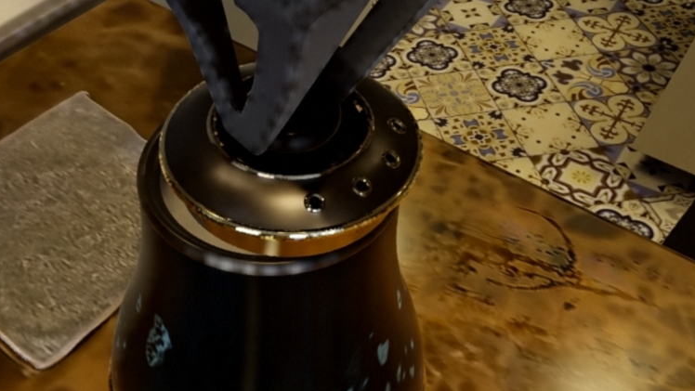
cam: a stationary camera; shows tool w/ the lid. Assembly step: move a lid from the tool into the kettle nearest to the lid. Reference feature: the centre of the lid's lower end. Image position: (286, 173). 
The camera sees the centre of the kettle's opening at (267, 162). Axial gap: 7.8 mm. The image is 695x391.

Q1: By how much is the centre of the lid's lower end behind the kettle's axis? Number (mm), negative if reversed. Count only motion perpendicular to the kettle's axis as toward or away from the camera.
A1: -13.3
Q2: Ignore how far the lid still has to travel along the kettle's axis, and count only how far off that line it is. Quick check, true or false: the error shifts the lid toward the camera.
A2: True
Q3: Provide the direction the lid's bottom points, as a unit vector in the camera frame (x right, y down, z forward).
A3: [0.07, 0.60, 0.80]
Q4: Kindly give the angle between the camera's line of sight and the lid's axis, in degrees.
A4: 46 deg
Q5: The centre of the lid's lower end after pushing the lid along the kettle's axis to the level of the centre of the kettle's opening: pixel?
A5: (285, 190)
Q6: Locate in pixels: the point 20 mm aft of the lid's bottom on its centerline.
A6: (289, 124)
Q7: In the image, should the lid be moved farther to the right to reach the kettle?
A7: No
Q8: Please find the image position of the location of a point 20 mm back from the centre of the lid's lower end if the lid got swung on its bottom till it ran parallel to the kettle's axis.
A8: (289, 124)
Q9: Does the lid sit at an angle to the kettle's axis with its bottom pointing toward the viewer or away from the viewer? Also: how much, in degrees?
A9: 0 deg
